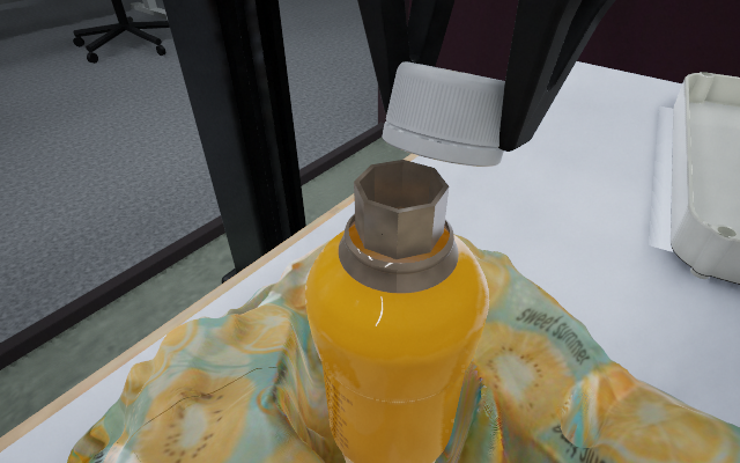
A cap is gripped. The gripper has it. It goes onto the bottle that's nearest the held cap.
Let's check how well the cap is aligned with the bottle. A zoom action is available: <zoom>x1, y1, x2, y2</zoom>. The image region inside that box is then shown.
<zoom>280, 0, 560, 280</zoom>
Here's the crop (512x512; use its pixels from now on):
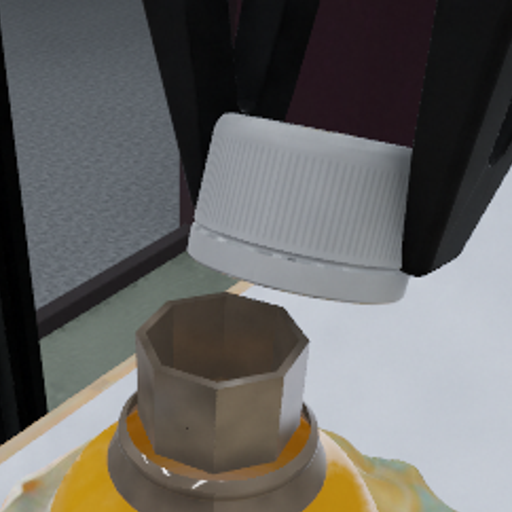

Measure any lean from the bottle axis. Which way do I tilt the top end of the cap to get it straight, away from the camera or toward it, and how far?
Toward the camera, 19 degrees

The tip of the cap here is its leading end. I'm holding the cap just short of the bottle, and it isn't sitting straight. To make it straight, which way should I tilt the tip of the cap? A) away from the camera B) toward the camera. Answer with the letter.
A

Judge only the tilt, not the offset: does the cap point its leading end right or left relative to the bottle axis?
Left

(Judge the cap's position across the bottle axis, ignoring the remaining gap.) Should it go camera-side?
Yes.

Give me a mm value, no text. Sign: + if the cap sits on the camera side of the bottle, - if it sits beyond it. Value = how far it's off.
-2.5
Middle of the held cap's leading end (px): (294, 273)
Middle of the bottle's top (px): (222, 336)
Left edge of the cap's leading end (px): (187, 251)
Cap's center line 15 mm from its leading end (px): (320, 165)
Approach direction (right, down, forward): [0.01, 0.77, 0.64]
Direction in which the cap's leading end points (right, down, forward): [-0.18, 0.91, 0.37]
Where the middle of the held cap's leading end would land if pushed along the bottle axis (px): (287, 331)
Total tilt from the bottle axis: 21°
